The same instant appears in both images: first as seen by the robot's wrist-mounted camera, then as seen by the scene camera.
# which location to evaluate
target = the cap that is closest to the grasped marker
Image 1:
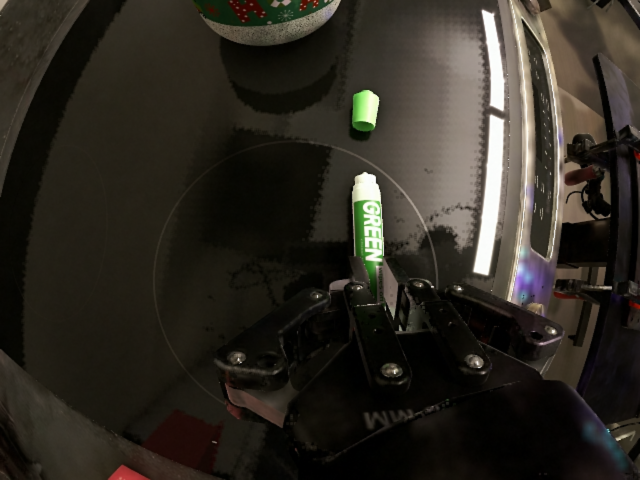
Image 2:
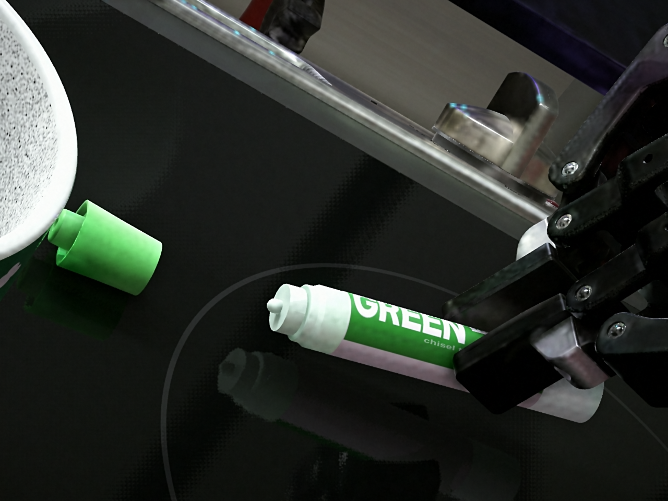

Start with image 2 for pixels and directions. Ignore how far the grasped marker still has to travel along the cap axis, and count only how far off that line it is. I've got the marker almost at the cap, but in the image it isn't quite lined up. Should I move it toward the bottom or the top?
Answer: bottom
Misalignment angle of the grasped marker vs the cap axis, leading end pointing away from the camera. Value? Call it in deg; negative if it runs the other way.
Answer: -4
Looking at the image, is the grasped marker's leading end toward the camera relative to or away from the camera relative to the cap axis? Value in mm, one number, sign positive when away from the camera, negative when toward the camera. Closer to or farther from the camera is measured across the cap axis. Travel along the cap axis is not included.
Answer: +1
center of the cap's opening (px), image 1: x=363, y=126
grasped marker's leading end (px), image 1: x=364, y=172
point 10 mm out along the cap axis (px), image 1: x=361, y=139
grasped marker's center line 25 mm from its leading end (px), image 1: x=367, y=209
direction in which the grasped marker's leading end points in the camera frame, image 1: [-0.02, -0.99, 0.14]
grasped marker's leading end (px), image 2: x=267, y=303
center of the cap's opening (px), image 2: x=147, y=268
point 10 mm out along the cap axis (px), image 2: x=180, y=284
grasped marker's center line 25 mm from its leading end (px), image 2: x=348, y=326
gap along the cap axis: 35 mm
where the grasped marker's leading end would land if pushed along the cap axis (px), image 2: x=156, y=250
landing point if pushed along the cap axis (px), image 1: x=369, y=124
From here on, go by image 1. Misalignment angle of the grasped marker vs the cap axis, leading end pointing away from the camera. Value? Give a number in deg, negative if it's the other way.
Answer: +4
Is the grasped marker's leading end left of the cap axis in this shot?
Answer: no
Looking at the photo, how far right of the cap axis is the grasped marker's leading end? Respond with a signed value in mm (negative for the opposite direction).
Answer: +4
